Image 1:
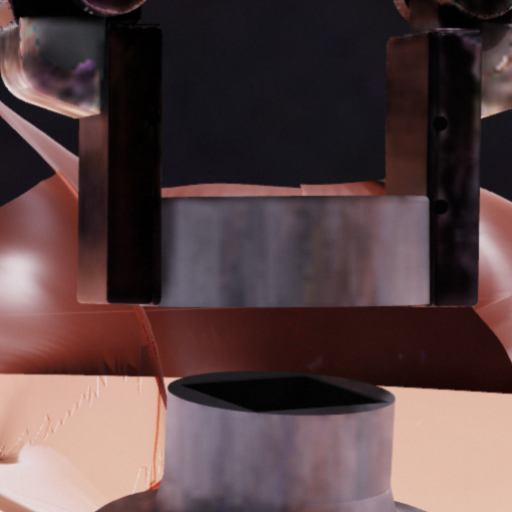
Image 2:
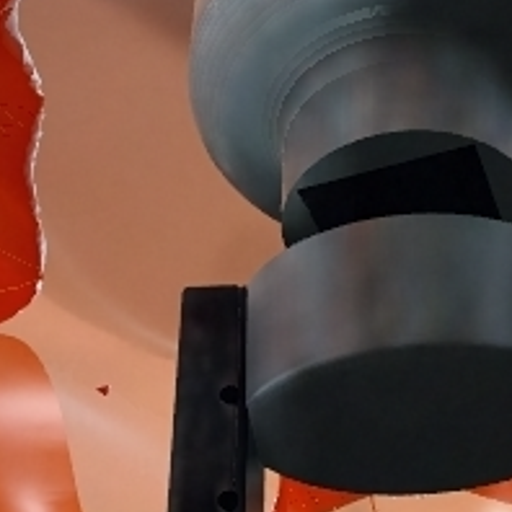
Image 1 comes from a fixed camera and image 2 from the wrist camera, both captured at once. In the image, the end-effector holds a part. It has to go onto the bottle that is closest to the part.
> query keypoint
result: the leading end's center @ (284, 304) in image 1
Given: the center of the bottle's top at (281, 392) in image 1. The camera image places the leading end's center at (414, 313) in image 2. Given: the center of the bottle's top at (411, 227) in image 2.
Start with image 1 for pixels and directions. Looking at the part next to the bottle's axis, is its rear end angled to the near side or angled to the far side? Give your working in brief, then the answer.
Leading end at (284, 304)
10 mm back along its center line: (284, 230)
If it were straight, that would be at (287, 231)
The difference has a component of 1.7 px to the far side
At about 1.13 px/mm, that's 1.7 / 1.13 = 1.5 mm
Its rear end leans asin(1.5 / 10) = 9° that way, so its leading end points to the near side
Final answer: Far side

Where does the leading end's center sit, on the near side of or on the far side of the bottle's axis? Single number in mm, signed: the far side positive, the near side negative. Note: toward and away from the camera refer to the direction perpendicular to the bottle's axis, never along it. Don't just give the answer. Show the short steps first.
Image 1: leading end at (284, 304), bottle at (281, 392)
Image 2: leading end at (414, 313), bottle at (411, 227)
Let g be the gap along the axis, d the offset away from image 1's camera, and s the offset to the right in image 1
s ≈ -0.1 mm
In image 1 it looks 11.8 mm out along the axis: 0.98 g + 0.19 d = 11.8
In image 2 it looks 9.6 mm out along the axis: 0.73 g + 0.65 d - 0.22 s = 9.6
Solving: g = 11.7 mm, d = 1.6 mm
Final answer: 1.6

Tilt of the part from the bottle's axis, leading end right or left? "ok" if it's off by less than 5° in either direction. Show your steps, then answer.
Leading end at (284, 304)
10 mm back along its center line: (284, 230)
If it were straight, that would be at (287, 231)
The difference has a component of 3.8 px left
At about 7.44 px/mm, that's 3.8 / 7.44 = 0.5 mm
Its rear end leans asin(0.5 / 10) = 3° that way, so its leading end points right
Final answer: ok
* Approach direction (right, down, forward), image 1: [-0.04, 0.98, 0.20]
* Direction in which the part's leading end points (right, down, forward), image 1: [0.01, 1.00, 0.05]
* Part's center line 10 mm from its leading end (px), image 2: (420, 393)
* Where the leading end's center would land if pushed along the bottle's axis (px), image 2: (408, 236)
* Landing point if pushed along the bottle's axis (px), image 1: (280, 389)

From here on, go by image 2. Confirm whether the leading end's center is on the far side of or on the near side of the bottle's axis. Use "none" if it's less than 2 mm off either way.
none
